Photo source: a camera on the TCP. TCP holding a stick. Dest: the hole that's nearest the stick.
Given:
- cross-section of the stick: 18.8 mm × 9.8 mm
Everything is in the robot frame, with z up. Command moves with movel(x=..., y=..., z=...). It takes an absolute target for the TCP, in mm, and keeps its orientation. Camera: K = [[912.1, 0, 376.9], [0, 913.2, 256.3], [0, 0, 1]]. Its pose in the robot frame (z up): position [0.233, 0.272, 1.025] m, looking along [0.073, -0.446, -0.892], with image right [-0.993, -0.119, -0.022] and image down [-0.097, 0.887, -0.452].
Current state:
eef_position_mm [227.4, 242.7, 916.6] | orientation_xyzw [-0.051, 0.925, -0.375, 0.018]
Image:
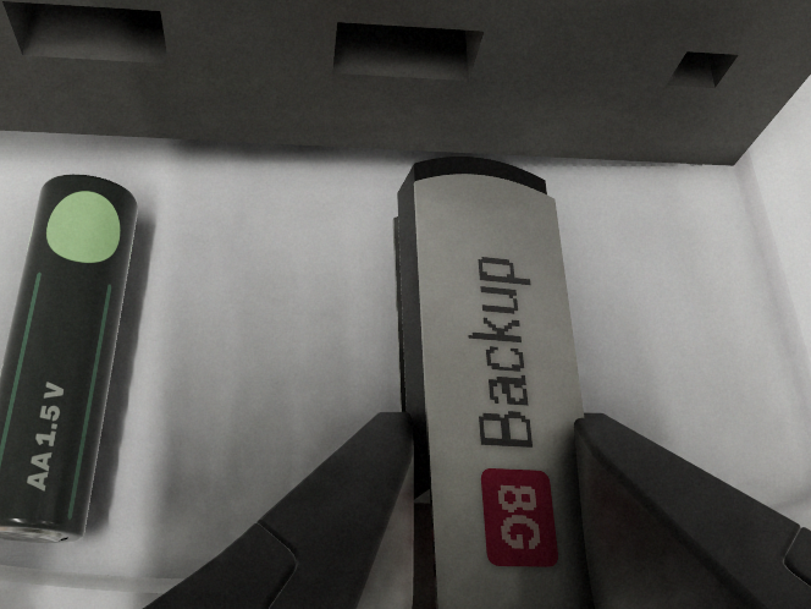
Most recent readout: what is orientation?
[-0.051, 0.925, -0.375, 0.018]

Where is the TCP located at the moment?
[227.4, 242.7, 916.6]

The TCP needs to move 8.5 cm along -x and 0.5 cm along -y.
movel(x=142.4, y=237.7, z=916.6)
